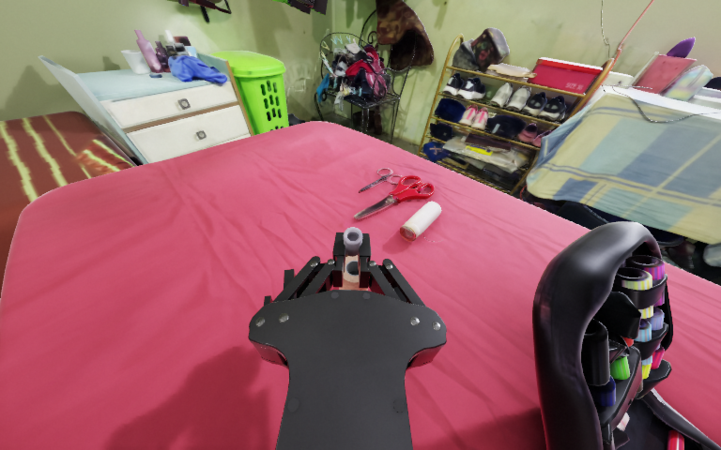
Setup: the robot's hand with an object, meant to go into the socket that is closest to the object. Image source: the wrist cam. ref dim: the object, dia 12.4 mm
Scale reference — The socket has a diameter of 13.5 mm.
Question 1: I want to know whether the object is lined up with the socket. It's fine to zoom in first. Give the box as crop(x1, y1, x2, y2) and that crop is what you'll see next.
crop(290, 200, 390, 300)
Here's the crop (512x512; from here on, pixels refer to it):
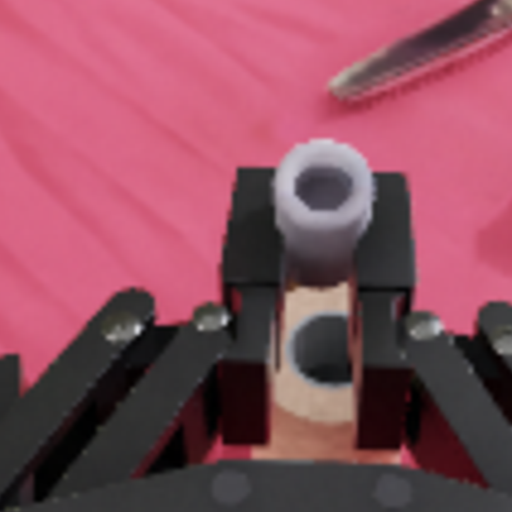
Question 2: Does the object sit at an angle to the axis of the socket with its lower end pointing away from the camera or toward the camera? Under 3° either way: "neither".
away
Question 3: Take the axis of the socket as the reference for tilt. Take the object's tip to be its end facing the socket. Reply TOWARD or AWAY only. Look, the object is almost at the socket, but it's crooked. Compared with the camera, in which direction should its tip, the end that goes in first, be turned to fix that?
TOWARD
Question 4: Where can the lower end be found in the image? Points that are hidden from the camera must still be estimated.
(320, 250)
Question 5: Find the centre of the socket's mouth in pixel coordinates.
(332, 348)
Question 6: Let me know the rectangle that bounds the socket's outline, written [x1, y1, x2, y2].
[291, 314, 374, 385]
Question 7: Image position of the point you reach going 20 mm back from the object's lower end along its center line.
(323, 197)
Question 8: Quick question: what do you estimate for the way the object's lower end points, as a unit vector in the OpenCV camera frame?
[-0.05, 0.44, 0.90]
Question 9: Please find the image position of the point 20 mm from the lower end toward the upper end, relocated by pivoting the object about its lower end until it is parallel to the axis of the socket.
(324, 154)
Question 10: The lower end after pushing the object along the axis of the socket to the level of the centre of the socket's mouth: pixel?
(316, 347)
